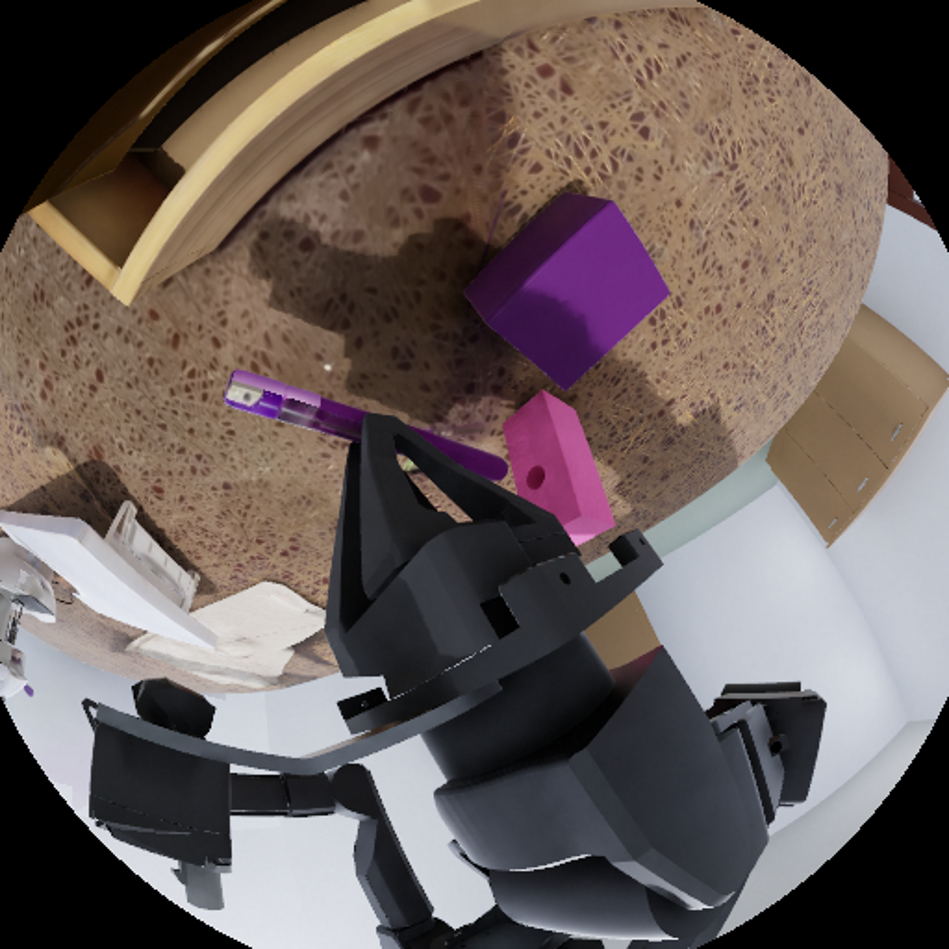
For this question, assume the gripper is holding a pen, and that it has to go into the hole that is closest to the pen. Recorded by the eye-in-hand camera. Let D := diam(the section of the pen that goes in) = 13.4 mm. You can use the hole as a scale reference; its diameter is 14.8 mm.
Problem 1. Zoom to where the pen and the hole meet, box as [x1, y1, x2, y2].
[400, 400, 590, 590]
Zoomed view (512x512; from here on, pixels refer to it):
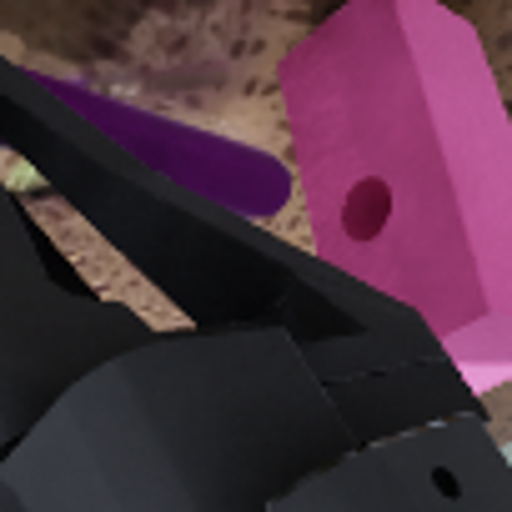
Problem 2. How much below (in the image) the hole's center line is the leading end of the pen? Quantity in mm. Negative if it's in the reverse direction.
2.9
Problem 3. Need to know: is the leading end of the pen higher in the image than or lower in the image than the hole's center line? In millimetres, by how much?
lower, 2.9 mm
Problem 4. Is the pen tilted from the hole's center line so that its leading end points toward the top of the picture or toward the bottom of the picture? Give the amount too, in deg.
up, 1.8°
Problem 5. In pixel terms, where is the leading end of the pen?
[272, 189]
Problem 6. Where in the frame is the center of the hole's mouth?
[366, 209]
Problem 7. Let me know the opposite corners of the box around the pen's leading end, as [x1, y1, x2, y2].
[251, 159, 294, 219]
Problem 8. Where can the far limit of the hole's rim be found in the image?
[344, 201]
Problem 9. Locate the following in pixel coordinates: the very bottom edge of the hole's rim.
[354, 241]
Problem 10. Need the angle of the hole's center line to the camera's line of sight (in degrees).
46.0°
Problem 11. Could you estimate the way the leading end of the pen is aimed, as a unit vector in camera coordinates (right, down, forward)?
[0.76, 0.22, 0.61]
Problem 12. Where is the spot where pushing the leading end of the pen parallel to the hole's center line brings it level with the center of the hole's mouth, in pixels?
[379, 228]
